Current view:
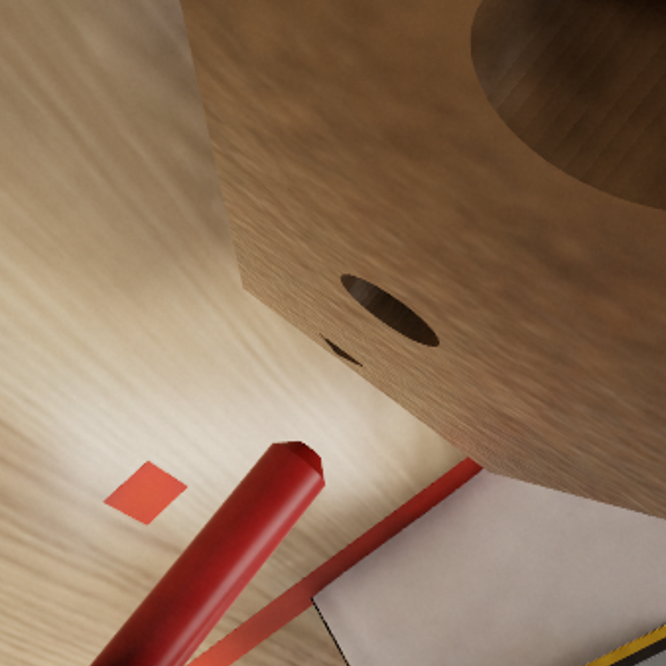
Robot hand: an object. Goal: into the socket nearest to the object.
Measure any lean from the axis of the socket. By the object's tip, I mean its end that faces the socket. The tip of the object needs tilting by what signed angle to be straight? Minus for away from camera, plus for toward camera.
+13.6°

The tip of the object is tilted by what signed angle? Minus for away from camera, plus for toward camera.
-13.6°

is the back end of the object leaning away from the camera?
no

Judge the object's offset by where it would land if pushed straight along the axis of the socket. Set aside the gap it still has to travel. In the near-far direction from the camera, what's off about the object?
It's too far from the camera.

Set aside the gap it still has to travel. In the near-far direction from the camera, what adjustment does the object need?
Move it nearer the camera.

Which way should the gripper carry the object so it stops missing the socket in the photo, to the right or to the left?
It should carry it to the left.

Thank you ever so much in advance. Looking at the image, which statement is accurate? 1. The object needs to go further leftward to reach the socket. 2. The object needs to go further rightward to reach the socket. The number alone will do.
1
